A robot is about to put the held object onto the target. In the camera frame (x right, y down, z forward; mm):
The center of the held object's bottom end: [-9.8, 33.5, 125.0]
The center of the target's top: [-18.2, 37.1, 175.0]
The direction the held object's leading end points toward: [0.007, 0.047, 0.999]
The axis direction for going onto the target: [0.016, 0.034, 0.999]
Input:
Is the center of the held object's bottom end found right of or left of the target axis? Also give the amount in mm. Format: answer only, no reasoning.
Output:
right, 9.2 mm

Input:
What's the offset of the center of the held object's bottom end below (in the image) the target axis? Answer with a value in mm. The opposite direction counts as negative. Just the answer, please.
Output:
-1.9

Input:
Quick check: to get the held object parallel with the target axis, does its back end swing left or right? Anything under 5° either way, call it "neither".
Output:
neither

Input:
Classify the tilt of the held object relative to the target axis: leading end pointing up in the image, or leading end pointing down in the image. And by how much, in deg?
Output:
down, 1°
